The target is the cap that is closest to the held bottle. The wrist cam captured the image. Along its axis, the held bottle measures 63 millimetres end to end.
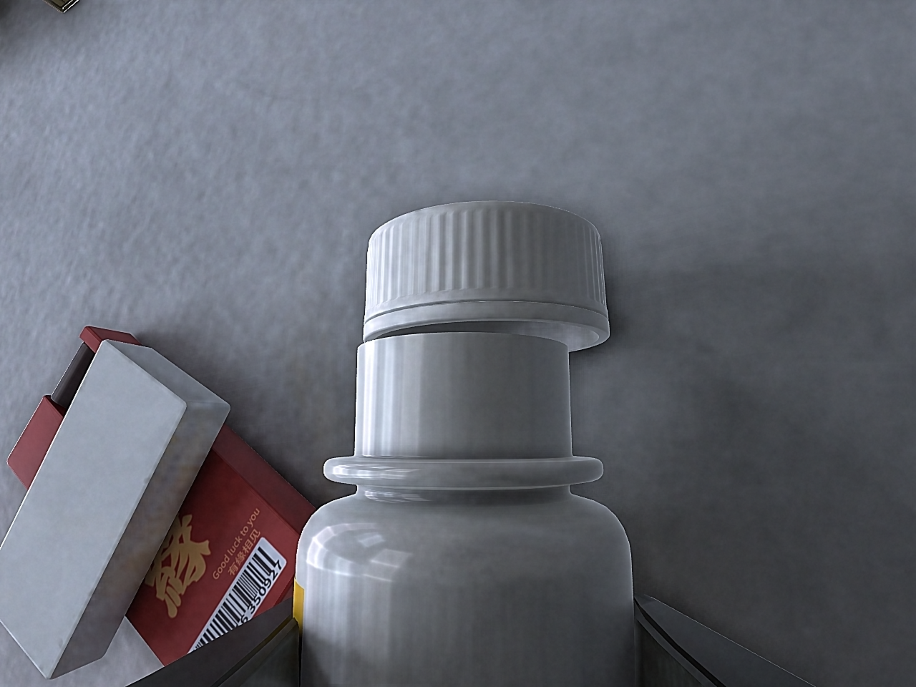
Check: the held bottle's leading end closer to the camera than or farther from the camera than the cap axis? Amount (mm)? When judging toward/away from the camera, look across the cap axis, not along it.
Closer, 8 mm

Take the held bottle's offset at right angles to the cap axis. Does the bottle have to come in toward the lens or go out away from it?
out

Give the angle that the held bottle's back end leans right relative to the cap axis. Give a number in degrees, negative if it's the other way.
-1

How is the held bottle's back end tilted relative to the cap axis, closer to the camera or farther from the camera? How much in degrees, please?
0°
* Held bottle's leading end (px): (462, 351)
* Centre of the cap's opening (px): (485, 342)
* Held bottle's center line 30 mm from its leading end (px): (463, 619)
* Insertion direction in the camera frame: [-0.01, -0.99, 0.16]
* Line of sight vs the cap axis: 81°
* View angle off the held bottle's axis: 81°
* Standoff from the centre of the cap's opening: 2 mm
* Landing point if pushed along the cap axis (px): (462, 331)
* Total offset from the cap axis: 9 mm
